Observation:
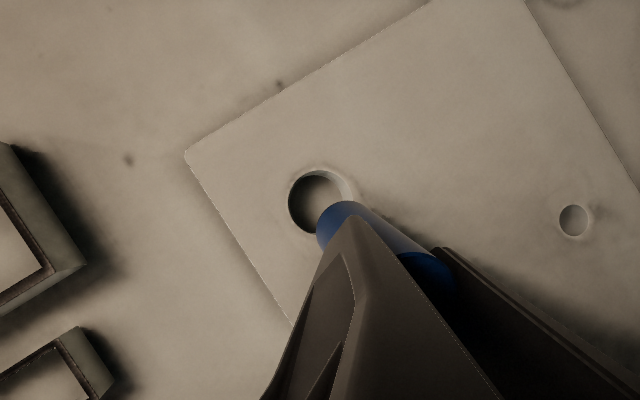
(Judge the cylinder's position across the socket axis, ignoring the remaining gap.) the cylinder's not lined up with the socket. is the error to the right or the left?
to the right
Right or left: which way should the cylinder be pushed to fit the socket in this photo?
It should be pushed to the left.
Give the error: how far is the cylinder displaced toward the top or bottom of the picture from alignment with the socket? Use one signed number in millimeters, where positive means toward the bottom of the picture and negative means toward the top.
+7.3 mm
